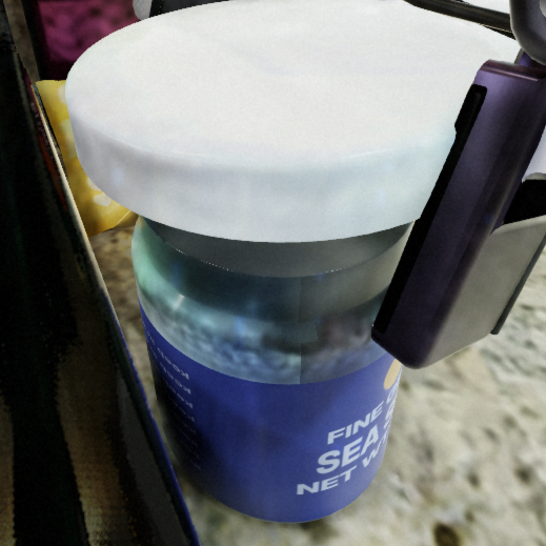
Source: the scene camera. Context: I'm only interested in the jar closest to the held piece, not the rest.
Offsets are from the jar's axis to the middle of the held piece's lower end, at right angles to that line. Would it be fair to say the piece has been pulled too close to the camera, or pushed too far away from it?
pulled
